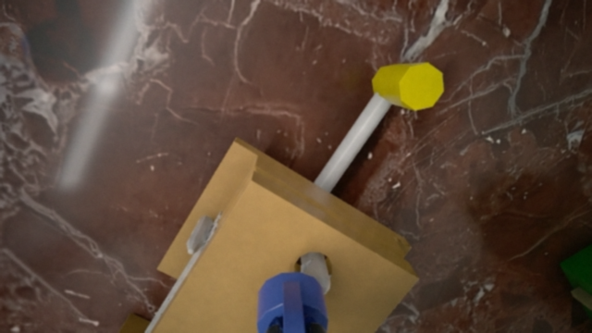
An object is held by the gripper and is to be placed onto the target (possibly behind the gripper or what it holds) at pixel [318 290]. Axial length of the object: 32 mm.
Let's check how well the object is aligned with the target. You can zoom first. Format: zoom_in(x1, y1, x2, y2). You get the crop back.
zoom_in(250, 213, 370, 333)
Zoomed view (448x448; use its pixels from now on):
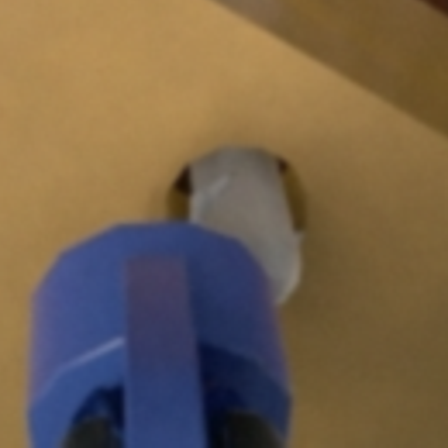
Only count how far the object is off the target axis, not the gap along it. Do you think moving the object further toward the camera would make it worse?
Yes
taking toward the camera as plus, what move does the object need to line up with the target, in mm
-1.5 mm
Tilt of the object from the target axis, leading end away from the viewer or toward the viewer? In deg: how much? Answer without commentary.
Toward, 12°
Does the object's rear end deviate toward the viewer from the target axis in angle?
No
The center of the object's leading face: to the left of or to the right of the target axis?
Left
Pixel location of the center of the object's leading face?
(153, 305)
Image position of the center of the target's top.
(255, 290)
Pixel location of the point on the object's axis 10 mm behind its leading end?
(159, 404)
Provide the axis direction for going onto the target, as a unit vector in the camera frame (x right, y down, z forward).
[-0.05, -0.27, 0.96]
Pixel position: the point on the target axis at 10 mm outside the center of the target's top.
(269, 366)
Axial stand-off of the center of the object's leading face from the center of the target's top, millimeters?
2.3 mm
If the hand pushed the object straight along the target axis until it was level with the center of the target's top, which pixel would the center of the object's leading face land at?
(152, 288)
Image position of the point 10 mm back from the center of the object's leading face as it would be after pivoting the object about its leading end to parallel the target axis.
(157, 385)
